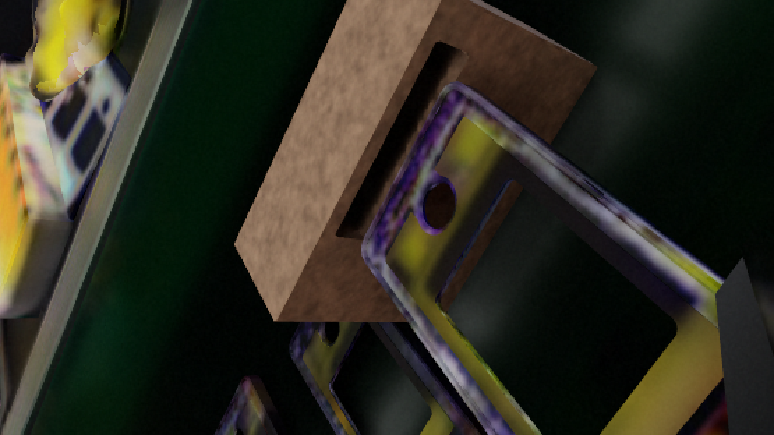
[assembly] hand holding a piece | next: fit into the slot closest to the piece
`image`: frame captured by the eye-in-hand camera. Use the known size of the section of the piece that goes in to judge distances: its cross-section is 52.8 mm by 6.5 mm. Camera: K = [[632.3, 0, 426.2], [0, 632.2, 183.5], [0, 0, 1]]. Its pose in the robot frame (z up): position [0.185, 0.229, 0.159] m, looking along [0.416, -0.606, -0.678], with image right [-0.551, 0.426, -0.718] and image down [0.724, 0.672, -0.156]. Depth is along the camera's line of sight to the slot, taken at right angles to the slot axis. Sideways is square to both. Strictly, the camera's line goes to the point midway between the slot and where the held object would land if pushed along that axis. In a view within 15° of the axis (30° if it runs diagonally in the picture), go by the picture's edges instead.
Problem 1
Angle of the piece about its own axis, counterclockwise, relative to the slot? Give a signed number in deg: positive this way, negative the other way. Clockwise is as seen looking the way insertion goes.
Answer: 0.6

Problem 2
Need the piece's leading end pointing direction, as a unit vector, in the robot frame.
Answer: [0.17, -0.98, -0.01]
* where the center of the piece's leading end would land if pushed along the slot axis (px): x=397, y=157

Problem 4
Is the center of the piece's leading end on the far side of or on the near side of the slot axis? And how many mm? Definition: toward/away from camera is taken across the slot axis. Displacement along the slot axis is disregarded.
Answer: 2 mm to the far side
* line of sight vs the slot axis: 44.1°
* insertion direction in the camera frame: [-0.51, -0.54, 0.67]
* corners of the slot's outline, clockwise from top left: x=437, y=39, x=470, y=54, x=368, y=240, x=334, y=236
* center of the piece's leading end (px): x=408, y=169

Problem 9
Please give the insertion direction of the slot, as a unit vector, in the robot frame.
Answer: [0.17, -0.98, 0.00]
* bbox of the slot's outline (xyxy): [334, 39, 470, 240]
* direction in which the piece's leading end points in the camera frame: [-0.51, -0.53, 0.68]
